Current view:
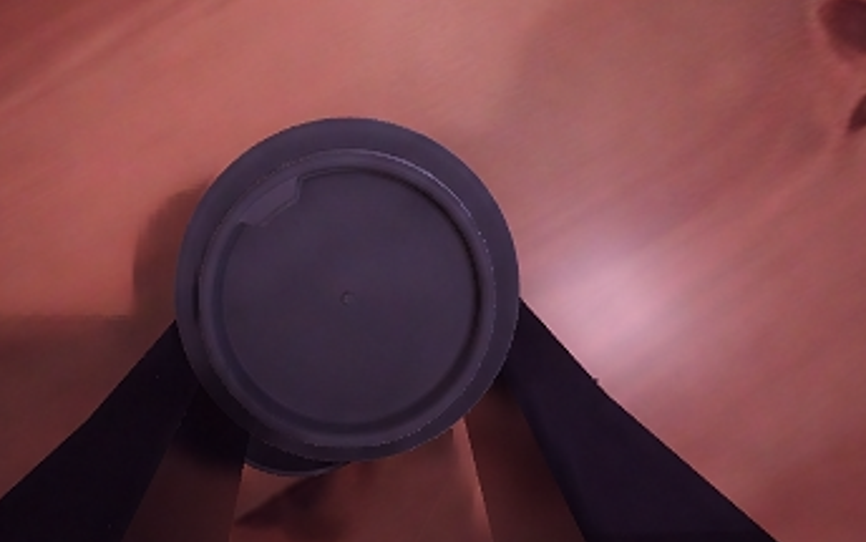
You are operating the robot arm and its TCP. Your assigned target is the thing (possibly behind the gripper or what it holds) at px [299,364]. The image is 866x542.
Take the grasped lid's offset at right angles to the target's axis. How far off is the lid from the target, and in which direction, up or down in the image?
11 mm up

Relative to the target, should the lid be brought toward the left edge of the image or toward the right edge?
It should be brought toward the left edge.

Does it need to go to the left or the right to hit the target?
left

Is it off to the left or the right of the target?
right

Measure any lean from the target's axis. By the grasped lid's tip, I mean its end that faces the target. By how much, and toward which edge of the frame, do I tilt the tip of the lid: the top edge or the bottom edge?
11° toward the bottom edge

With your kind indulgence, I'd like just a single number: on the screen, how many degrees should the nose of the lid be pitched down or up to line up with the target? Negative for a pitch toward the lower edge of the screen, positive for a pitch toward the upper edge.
-11°
